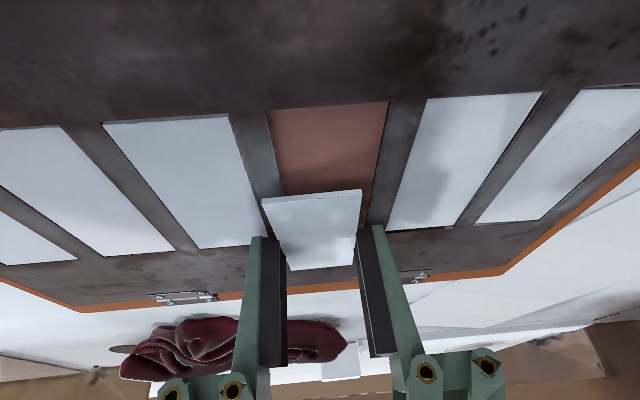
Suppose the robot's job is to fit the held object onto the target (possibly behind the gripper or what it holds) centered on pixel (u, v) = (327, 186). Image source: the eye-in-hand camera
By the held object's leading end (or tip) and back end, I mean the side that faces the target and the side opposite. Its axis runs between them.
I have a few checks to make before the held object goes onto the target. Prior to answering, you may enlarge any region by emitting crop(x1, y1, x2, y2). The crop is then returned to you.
crop(170, 50, 460, 340)
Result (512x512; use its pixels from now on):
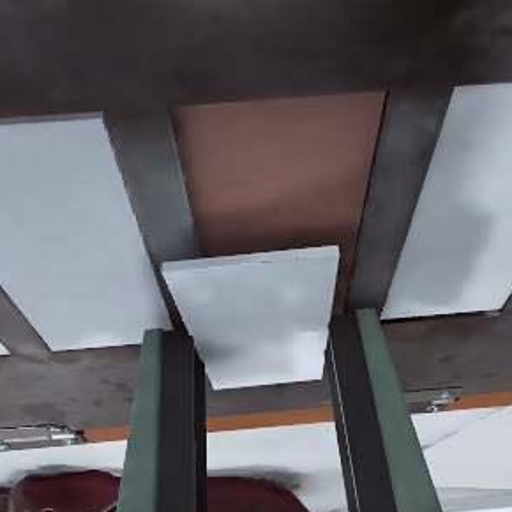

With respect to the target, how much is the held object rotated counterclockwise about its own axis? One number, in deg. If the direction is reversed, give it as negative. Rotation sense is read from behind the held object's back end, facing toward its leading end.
2

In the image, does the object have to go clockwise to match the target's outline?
Yes.

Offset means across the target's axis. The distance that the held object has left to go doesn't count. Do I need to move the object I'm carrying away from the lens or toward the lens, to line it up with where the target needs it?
I need to move it toward the lens.

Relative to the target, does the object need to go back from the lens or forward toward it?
Forward toward the lens, 29.0 mm.

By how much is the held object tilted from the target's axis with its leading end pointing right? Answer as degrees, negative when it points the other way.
0

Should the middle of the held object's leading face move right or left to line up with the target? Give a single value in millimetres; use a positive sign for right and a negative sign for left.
6.6

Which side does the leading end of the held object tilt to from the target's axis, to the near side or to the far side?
Near side

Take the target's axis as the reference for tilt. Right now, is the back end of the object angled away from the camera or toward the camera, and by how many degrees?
Away from the camera, 5 degrees

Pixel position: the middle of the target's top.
(278, 241)

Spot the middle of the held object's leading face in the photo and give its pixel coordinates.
(260, 330)

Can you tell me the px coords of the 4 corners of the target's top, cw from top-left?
(167, 97), (388, 82), (341, 321), (215, 332)

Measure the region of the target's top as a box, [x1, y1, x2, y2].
[167, 82, 388, 332]

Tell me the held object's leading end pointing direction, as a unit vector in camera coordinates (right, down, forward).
[-0.09, -0.85, 0.52]

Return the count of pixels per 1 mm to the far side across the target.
2.8

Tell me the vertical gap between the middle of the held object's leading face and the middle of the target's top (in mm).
5.8 mm

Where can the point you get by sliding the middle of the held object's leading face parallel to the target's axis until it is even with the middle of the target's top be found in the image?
(259, 312)

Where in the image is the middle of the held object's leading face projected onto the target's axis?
(281, 262)
